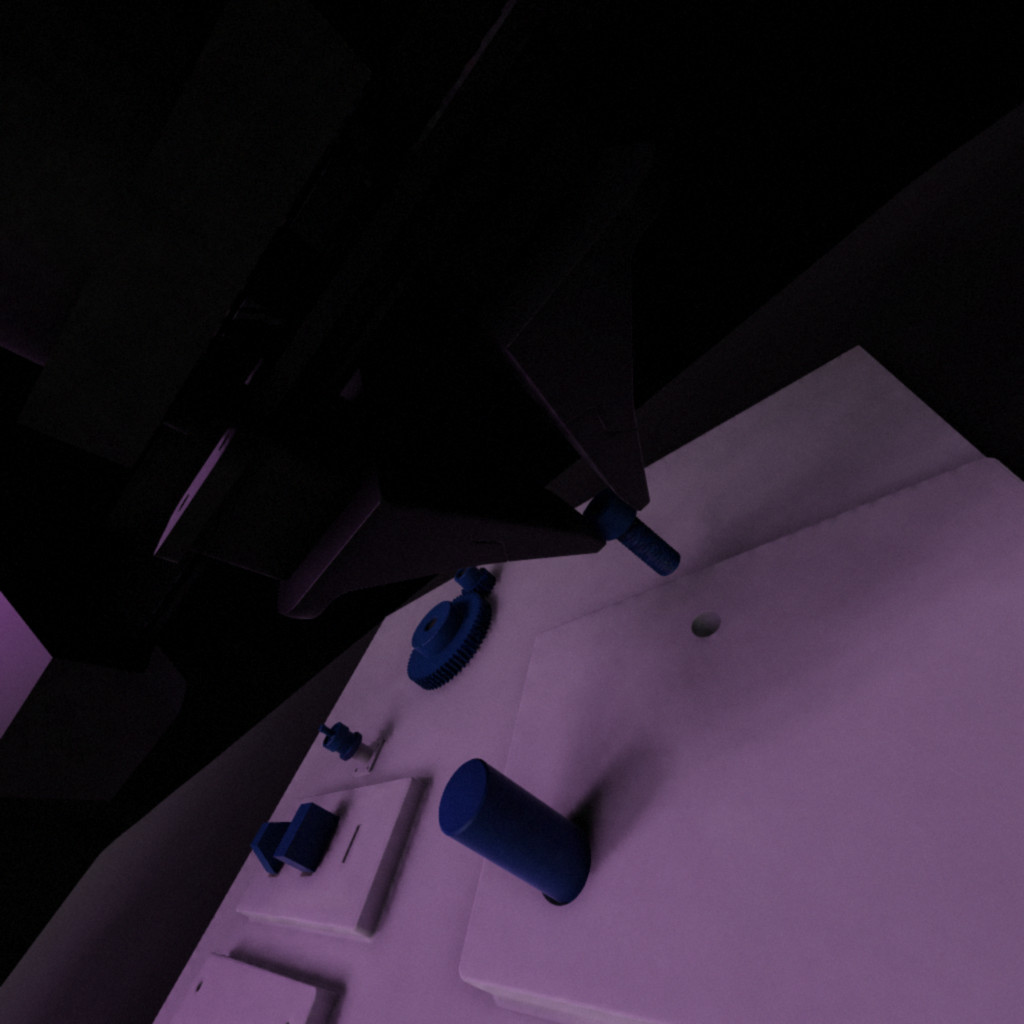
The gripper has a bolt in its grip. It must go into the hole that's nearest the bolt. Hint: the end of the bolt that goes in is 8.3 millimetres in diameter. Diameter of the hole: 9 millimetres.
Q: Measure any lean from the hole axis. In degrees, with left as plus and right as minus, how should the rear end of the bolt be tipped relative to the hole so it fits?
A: -7°

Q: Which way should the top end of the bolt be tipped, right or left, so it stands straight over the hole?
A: It should be tipped right.

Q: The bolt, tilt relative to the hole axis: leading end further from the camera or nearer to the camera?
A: nearer

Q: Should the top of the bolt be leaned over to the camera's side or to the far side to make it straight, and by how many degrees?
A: To the camera's side, 2 degrees.

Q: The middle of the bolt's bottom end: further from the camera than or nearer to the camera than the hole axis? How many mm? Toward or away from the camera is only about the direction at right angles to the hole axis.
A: further, 3 mm
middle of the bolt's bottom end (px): x=668, y=563
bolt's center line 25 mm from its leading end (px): x=606, y=512
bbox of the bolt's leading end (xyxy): [657, 551, 681, 576]
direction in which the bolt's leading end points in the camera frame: [0.77, 0.59, 0.27]
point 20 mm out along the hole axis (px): x=667, y=581
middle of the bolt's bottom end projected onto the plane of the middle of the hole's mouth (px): x=709, y=609
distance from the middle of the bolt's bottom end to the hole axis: 5 mm
